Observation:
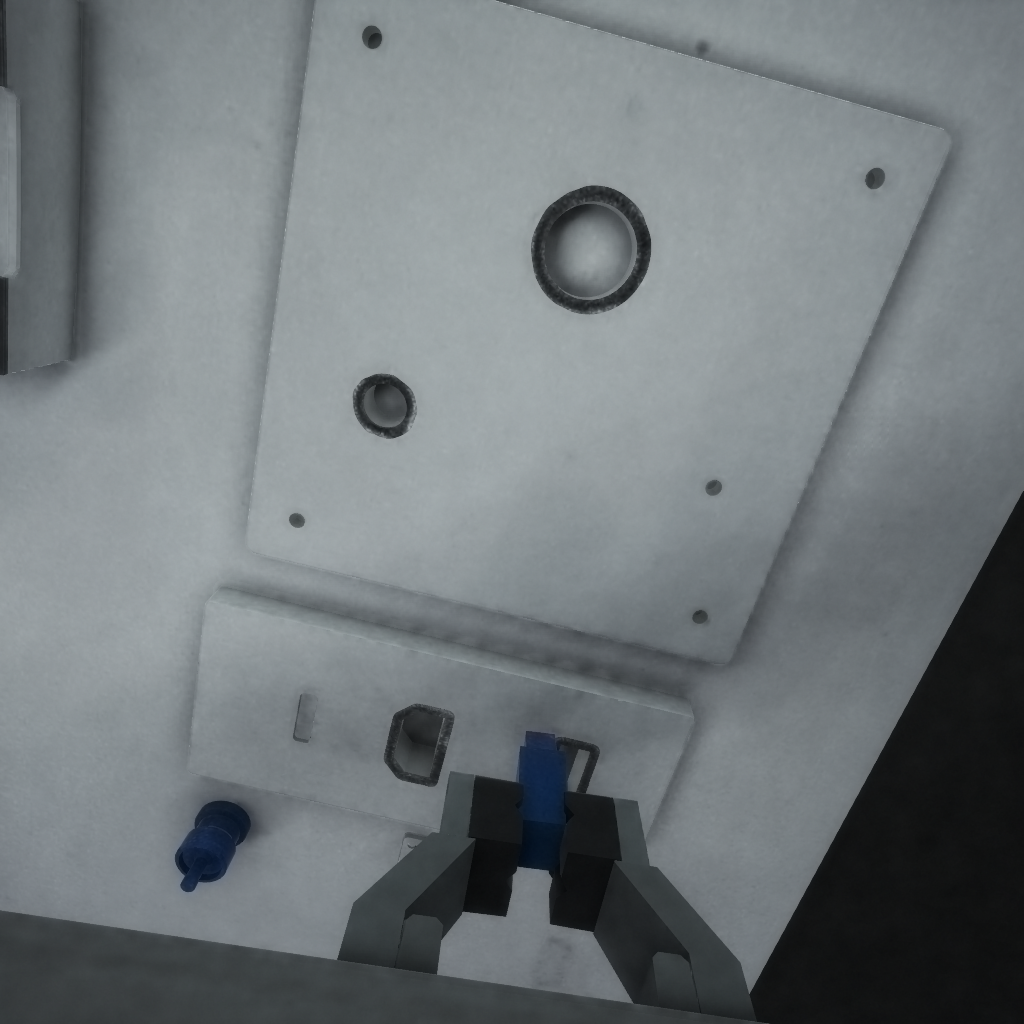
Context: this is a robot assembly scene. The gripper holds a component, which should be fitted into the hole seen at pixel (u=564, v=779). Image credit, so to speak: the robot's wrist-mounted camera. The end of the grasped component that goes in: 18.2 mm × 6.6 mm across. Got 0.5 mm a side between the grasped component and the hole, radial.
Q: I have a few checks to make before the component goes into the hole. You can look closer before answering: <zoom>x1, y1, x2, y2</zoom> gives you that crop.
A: <zoom>320, 490, 730, 900</zoom>
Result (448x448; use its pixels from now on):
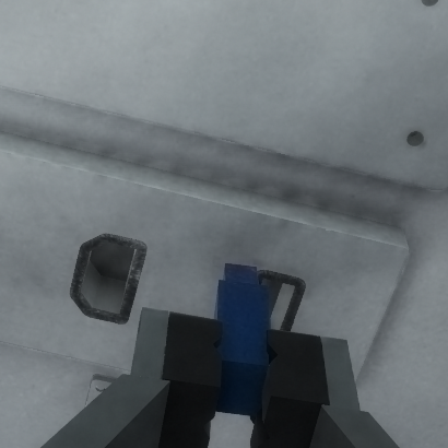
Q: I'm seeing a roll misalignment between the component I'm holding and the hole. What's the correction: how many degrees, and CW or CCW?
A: 7° CW
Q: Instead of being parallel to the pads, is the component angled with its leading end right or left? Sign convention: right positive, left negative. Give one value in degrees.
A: 0
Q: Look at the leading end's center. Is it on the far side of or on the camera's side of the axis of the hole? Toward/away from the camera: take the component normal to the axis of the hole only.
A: Camera's side
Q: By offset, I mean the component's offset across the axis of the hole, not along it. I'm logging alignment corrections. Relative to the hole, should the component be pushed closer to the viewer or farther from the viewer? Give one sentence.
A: It should be pushed farther from the viewer.
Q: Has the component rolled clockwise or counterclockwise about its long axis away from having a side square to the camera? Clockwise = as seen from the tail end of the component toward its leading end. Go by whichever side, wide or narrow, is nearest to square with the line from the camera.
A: Clockwise
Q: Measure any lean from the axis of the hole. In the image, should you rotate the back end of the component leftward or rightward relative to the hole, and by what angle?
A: Leftward, 2°
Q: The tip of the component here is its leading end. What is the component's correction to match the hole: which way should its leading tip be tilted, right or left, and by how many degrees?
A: Right, 2 degrees
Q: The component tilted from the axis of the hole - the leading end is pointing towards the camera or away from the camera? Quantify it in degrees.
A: 11° away
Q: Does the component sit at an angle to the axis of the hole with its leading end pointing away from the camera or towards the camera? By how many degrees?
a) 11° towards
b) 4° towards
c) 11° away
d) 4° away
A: c
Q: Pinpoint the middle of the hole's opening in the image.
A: x=267, y=316
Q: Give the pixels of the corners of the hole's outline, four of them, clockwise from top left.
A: x=262, y=278, x=295, y=286, x=272, y=352, x=240, y=345
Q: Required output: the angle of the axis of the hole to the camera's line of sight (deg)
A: 41
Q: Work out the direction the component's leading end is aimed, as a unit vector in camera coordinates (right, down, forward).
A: [0.01, -0.18, 0.98]
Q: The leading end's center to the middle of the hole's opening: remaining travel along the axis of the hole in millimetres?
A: 12.0 mm
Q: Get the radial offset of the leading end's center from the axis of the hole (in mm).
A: 15.0
